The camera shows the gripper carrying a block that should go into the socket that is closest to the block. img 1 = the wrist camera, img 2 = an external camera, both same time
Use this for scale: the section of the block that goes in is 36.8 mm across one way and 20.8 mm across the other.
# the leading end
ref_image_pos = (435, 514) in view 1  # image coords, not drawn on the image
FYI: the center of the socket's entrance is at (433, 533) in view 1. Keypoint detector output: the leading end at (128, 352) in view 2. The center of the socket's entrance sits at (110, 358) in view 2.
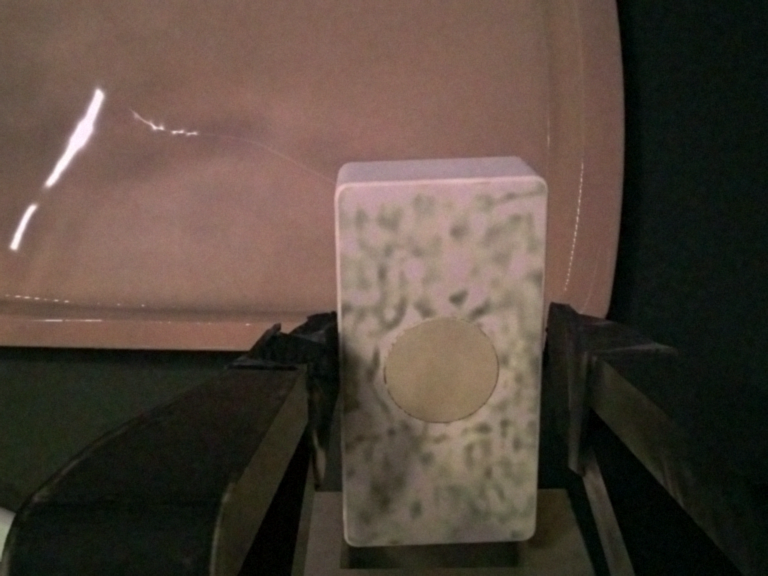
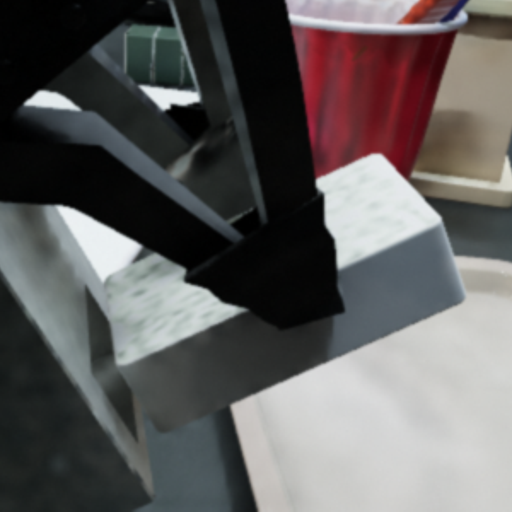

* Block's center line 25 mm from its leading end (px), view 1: (434, 402)
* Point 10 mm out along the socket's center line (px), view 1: (433, 491)
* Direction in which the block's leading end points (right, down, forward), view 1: [0.03, 0.95, 0.31]
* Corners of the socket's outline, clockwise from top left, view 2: (84, 282), (125, 347), (138, 445), (91, 373)
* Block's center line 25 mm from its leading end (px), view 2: (229, 306)
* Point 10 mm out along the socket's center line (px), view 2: (149, 340)
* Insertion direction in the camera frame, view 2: [-0.89, 0.44, 0.12]
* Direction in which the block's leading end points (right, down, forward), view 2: [-0.90, 0.43, 0.11]
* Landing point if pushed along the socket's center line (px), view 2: (111, 361)
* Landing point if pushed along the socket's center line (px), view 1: (435, 532)
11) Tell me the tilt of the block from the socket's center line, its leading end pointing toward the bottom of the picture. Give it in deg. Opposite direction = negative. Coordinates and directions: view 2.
-1
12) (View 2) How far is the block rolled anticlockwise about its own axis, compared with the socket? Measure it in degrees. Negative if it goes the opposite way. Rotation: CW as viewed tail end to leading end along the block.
2
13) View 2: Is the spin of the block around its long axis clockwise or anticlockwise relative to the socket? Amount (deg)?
Anticlockwise, 2 deg
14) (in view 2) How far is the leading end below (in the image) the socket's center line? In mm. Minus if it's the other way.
1
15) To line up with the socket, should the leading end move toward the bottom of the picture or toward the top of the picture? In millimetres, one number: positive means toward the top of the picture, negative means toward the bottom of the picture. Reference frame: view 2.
1
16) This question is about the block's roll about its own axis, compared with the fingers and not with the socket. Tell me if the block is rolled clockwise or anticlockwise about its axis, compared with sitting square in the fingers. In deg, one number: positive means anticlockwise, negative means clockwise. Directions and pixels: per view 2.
2
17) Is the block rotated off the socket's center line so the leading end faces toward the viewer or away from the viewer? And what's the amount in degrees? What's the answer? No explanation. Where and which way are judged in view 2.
Toward, 1 deg
